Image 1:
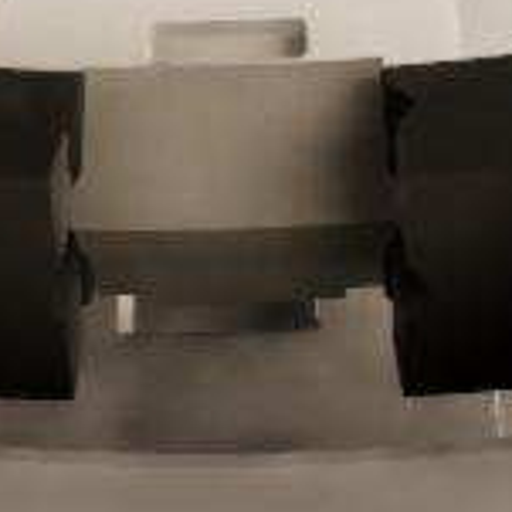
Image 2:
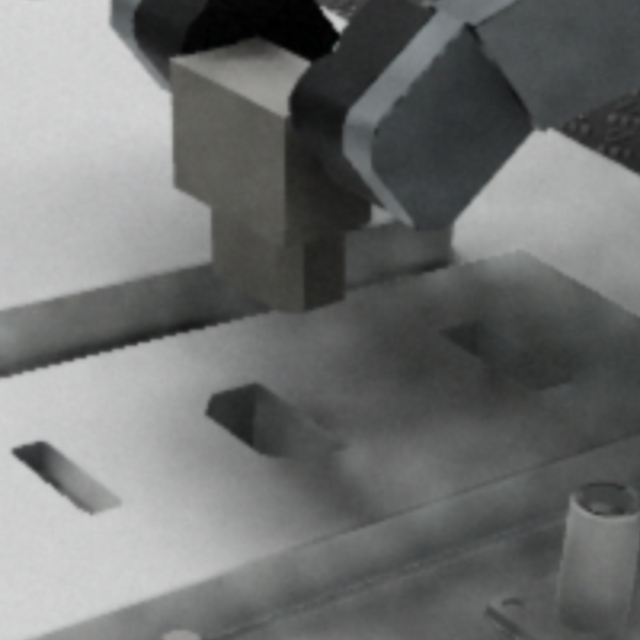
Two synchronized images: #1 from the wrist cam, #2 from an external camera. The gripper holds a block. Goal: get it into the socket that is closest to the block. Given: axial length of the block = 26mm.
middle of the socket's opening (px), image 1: (217, 284)
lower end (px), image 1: (241, 258)
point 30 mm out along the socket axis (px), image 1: (190, 202)
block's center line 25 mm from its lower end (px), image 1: (233, 149)
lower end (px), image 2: (273, 283)
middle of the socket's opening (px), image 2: (269, 423)
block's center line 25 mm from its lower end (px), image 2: (270, 82)
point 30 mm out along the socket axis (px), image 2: (286, 191)
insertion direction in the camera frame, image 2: [-0.16, 0.88, 0.45]
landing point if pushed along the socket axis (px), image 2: (263, 409)
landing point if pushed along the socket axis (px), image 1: (250, 297)
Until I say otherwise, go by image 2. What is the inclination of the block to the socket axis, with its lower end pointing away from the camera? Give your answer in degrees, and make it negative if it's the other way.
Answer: 1
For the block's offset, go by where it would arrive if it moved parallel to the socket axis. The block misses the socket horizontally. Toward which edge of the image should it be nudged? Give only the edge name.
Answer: right
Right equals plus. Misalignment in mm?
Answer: -0.8 mm
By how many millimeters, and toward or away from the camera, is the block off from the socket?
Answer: 3.3 mm away from the camera.
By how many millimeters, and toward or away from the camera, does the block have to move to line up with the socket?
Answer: 3.3 mm toward the camera.
